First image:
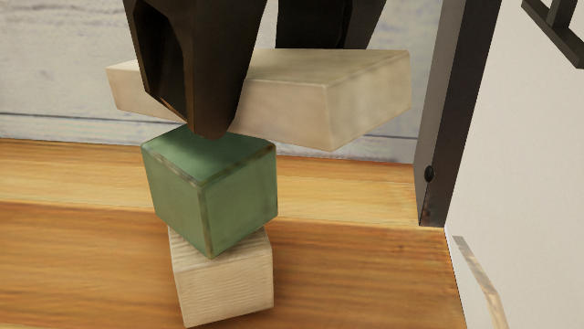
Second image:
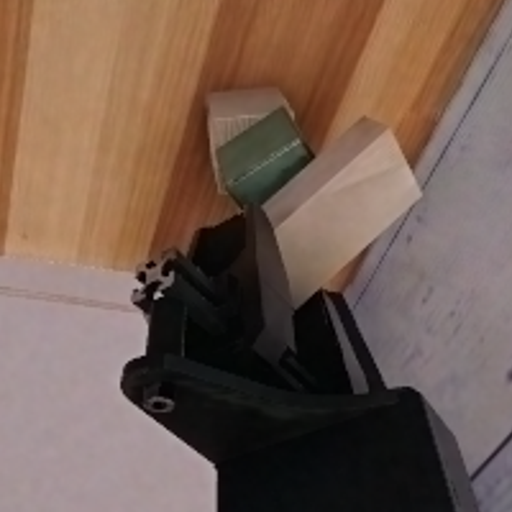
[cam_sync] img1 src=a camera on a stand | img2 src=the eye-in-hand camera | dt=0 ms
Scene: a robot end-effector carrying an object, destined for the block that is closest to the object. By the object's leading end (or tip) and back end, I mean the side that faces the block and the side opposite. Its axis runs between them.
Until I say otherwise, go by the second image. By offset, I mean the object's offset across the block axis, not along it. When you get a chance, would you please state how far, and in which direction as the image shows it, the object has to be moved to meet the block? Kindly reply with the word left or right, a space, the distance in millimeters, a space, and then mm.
right 8 mm
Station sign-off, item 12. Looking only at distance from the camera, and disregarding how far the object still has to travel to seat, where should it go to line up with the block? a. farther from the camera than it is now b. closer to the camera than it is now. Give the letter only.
b
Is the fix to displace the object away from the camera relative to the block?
No
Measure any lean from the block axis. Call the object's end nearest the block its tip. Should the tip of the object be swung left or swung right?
It should be swung right.
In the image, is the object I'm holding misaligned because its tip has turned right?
No
